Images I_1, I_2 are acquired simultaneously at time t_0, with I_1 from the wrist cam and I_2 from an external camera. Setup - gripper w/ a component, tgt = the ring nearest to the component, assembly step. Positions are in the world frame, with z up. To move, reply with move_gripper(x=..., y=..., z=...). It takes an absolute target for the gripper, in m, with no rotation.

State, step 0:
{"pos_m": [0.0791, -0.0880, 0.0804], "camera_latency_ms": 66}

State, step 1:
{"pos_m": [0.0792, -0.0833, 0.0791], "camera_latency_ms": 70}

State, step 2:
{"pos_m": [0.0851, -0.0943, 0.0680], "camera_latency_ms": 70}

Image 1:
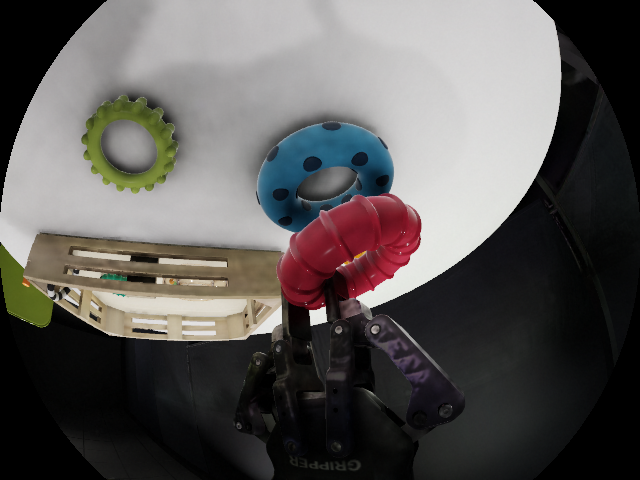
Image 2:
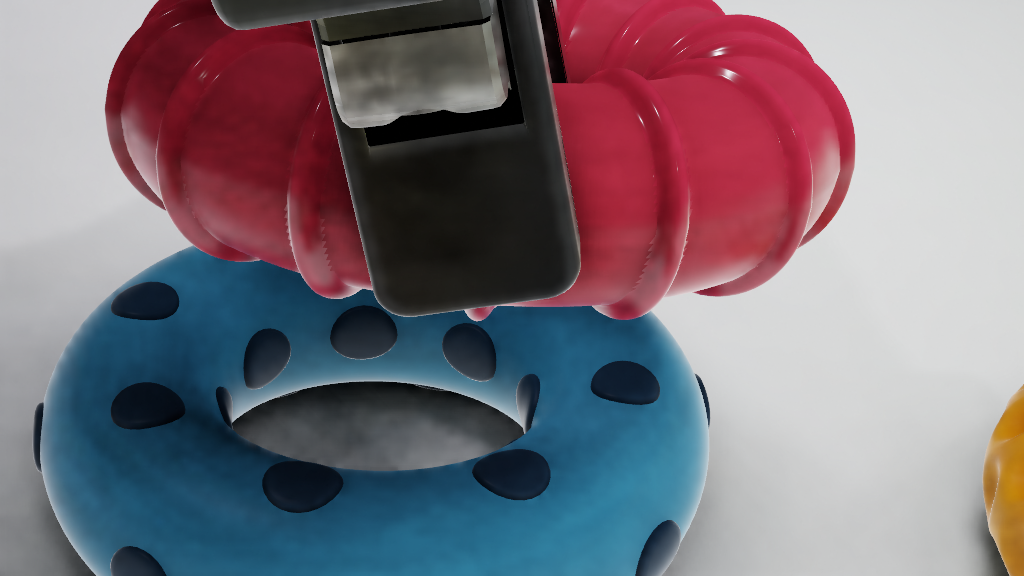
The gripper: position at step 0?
[0.0791, -0.0880, 0.0804]
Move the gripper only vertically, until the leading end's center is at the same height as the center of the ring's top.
move_gripper(x=0.0851, y=-0.0943, z=0.0454)
